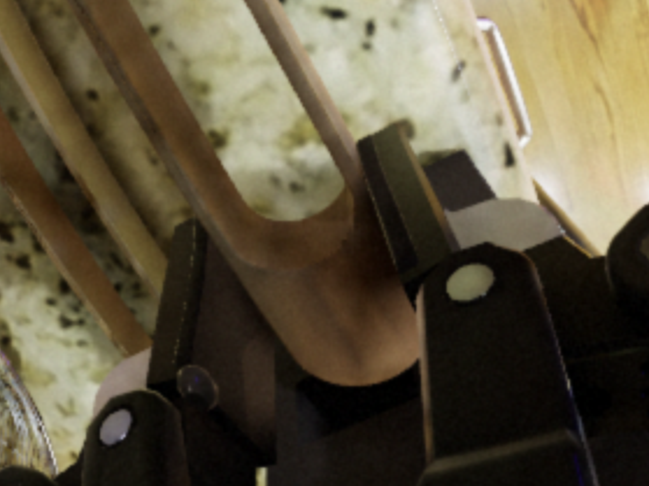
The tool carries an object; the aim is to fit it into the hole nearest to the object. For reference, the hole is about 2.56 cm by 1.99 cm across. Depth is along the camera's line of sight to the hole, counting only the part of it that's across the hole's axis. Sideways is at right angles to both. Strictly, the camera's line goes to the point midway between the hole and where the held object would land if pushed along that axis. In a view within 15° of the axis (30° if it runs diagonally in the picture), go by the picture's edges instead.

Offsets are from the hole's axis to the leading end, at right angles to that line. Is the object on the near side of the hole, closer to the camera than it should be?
Yes

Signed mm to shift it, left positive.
9.5 mm

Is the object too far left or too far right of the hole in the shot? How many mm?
Right, 9.5 mm
